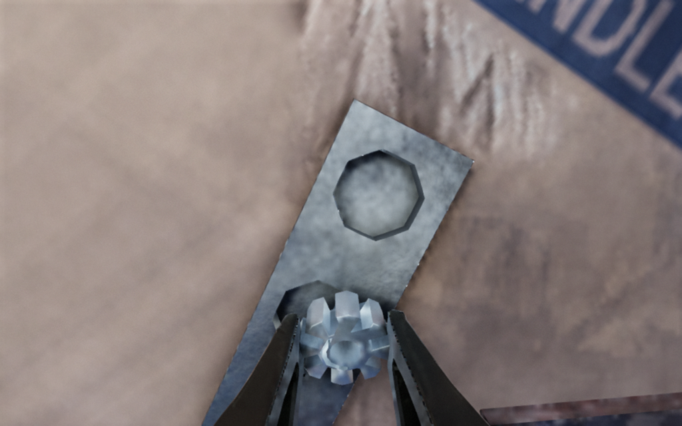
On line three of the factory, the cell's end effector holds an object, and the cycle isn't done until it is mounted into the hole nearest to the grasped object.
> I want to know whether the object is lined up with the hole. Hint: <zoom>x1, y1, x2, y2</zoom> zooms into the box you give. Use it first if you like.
<zoom>240, 166, 500, 426</zoom>
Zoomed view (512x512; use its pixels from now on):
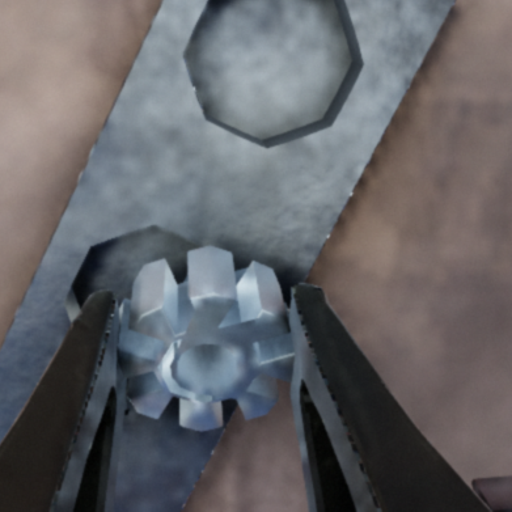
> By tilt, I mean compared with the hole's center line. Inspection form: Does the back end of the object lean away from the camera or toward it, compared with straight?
The back end leans 15° away from the camera.
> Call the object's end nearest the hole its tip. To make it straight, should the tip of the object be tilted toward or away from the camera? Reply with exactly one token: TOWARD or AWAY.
AWAY
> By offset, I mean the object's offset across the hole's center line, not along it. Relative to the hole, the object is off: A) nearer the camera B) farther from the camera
A
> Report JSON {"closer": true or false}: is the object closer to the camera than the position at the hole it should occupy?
{"closer": true}
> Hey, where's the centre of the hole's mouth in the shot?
(150, 306)
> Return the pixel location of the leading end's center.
(204, 313)
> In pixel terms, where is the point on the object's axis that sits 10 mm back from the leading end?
(206, 358)
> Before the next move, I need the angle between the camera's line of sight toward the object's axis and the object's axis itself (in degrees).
45
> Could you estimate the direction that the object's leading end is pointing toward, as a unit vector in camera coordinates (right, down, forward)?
[-0.03, -0.39, 0.92]
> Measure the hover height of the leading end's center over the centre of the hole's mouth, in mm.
5.0
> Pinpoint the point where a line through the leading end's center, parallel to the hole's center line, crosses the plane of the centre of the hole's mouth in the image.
(203, 299)
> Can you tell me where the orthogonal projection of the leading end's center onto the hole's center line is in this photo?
(148, 320)
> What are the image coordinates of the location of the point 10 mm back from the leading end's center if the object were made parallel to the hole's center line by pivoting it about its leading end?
(206, 345)
